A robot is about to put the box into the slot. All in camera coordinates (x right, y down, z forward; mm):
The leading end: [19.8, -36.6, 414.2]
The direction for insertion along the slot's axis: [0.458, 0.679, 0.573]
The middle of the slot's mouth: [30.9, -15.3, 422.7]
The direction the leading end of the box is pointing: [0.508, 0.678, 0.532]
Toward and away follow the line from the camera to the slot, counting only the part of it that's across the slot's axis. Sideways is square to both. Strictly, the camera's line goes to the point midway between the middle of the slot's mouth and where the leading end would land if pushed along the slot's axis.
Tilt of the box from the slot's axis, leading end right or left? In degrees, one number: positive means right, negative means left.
3
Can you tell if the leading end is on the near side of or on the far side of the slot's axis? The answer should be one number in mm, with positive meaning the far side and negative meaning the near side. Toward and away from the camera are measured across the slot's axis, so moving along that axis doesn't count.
7.0
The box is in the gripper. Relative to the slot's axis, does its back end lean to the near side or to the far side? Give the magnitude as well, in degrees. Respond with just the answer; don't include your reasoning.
Far side, 3 degrees
